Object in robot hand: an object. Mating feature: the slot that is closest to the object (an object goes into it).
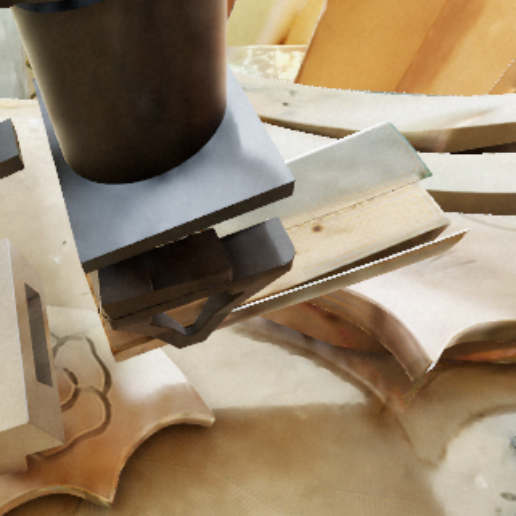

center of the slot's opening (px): (38, 334)
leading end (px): (97, 310)
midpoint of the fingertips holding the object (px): (168, 289)
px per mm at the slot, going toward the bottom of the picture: 1.8
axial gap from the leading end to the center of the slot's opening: 36.3 mm
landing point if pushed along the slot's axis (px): (38, 333)
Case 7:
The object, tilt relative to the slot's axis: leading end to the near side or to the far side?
near side
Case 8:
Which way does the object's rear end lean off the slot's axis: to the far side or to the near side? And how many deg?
far side, 12.2°
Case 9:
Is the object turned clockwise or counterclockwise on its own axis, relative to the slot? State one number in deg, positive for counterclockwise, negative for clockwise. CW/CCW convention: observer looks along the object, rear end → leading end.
1.3
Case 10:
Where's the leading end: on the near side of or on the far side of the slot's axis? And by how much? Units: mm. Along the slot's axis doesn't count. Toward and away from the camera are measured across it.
Can't tell exactly from this view: probably between 3.0 mm to the near side and 8.0 mm to the far side. I'd look again from closer, or from another side.
